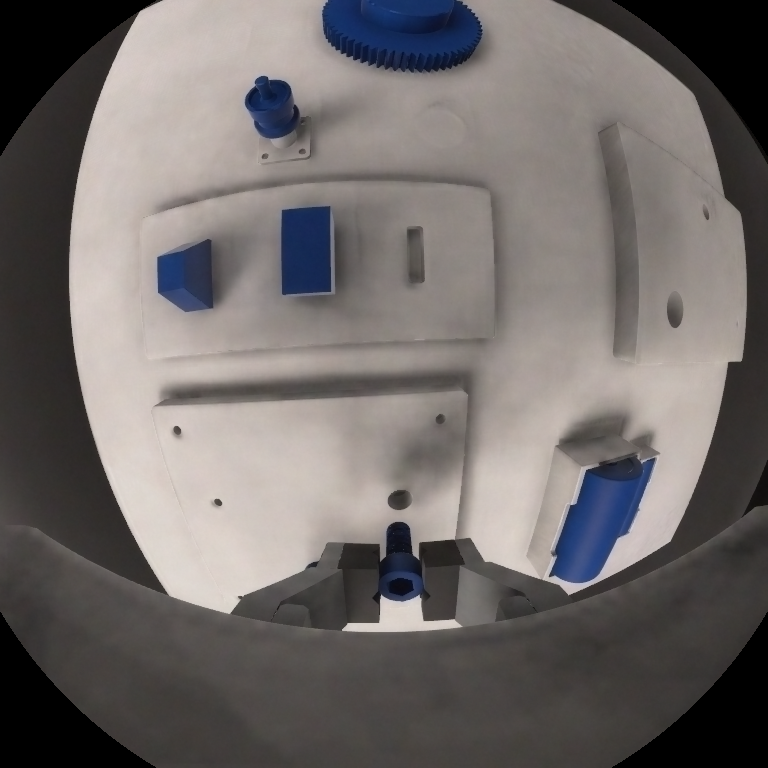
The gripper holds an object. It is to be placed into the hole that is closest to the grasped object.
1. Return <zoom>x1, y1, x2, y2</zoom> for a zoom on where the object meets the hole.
<zoom>320, 430, 480, 590</zoom>
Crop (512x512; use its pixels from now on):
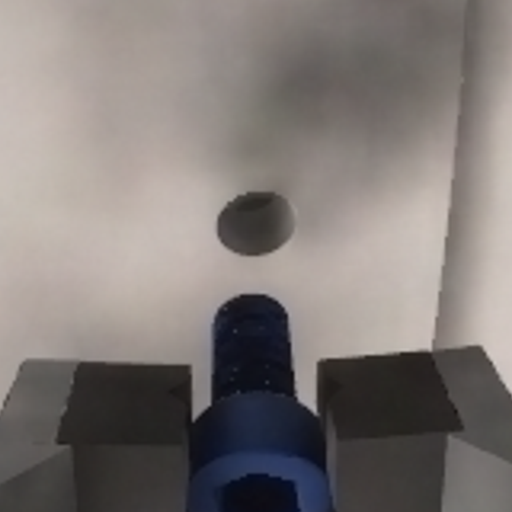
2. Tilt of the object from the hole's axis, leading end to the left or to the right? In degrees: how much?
Right, 5 deg
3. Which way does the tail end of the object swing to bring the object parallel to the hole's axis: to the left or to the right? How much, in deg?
Right, 5 deg
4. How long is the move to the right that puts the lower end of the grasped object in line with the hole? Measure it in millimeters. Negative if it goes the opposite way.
3.0
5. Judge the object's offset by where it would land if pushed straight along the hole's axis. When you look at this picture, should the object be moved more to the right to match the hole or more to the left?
right
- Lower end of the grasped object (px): (250, 321)
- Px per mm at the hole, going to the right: 9.1
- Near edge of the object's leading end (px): (243, 290)
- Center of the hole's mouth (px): (257, 224)
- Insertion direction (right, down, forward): [-0.10, -0.25, 0.96]
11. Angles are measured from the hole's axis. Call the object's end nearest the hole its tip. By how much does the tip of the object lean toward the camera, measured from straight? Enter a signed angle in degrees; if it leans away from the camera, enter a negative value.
-9°
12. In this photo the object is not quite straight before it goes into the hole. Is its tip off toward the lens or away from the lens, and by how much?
Away from the lens, 9°
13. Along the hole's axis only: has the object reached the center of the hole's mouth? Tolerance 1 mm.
No
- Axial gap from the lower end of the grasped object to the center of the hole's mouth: 9.9 mm
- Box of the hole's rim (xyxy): [217, 192, 296, 255]
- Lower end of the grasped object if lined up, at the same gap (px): (271, 279)
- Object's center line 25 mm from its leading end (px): (257, 480)
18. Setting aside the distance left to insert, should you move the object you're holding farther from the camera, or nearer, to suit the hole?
Nearer
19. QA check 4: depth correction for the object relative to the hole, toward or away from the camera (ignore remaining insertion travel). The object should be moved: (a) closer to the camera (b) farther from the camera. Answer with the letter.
a
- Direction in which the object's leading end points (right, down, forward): [0.02, -0.12, 0.99]
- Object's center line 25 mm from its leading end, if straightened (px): (289, 503)
